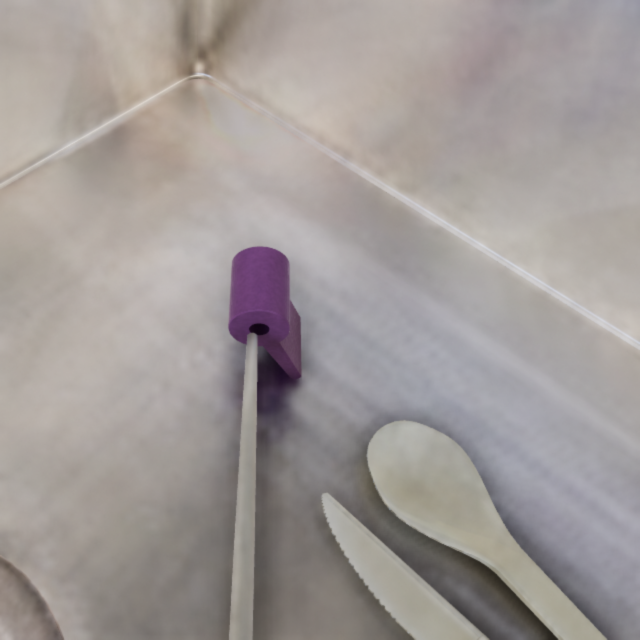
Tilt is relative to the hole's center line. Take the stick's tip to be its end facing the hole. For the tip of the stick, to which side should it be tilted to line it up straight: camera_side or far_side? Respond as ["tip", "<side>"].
["tip", "camera_side"]
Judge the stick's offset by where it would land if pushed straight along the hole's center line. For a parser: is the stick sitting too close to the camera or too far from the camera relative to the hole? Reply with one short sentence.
It is too far from the camera.
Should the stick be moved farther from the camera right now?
No
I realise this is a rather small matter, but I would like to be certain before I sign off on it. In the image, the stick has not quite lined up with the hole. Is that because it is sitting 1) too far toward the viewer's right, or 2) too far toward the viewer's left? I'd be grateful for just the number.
2
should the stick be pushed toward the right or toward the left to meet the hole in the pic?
toward the right
